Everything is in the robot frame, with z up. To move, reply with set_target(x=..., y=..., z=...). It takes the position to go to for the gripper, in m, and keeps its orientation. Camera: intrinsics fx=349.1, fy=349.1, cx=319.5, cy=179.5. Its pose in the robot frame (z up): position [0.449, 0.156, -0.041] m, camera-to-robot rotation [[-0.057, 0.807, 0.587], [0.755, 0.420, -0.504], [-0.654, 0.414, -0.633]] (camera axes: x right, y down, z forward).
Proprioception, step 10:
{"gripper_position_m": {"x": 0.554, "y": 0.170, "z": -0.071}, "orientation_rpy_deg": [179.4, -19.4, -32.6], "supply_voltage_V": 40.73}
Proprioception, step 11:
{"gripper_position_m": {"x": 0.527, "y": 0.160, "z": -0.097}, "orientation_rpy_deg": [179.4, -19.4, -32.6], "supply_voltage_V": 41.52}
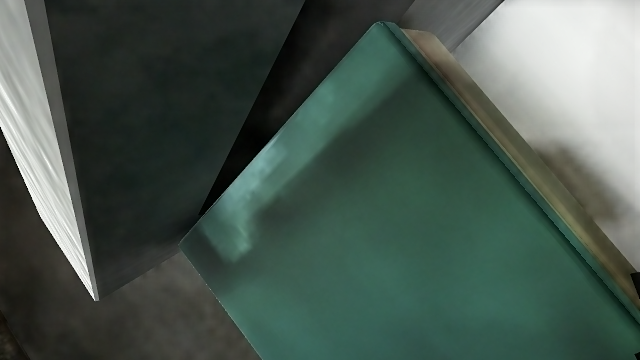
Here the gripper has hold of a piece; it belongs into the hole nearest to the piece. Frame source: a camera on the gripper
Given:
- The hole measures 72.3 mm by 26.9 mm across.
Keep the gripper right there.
set_target(x=0.527, y=0.160, z=-0.097)
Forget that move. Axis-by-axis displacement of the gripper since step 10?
{"x": -0.027, "y": -0.010, "z": -0.026}
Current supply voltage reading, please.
41.52 V
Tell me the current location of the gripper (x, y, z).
{"x": 0.527, "y": 0.160, "z": -0.097}
